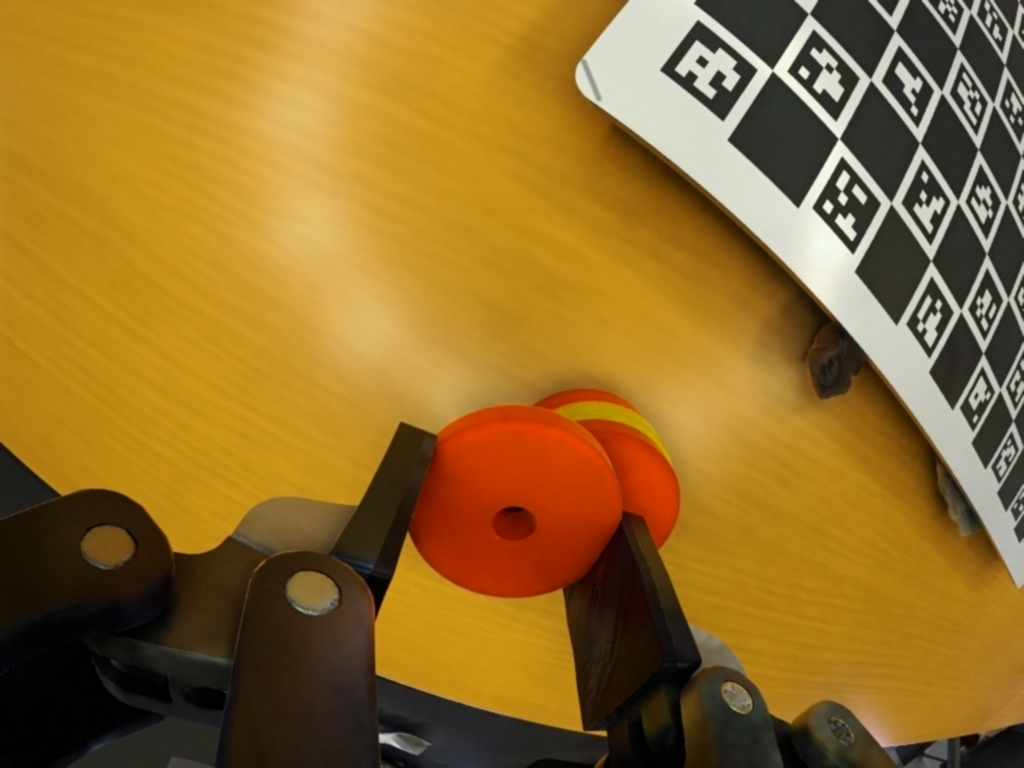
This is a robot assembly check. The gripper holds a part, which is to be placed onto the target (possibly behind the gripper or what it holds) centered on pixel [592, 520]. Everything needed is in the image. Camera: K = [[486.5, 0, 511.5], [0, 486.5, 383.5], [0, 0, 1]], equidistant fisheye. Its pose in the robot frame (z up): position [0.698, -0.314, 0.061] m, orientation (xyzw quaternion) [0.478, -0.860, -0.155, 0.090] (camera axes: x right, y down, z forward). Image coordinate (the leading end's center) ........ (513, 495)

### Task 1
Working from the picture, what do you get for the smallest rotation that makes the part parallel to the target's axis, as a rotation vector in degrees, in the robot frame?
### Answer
[-1, -1, 0]
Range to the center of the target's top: 10.0 cm
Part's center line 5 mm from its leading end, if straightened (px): (513, 511)
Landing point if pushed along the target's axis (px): (513, 487)
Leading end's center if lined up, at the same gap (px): (594, 528)

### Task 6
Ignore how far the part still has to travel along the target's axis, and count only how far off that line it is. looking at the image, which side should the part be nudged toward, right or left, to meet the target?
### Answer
right

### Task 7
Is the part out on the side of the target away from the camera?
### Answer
No

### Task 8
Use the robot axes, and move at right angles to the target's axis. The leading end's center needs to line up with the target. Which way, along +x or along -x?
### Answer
-x

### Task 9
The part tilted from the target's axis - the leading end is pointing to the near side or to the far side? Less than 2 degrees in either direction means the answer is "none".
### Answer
none

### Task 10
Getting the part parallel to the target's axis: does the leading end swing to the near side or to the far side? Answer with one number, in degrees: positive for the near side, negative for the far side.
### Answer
+1

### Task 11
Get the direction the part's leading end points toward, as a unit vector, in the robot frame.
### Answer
[-0.01, 0.01, -1.00]
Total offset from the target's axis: 18 mm
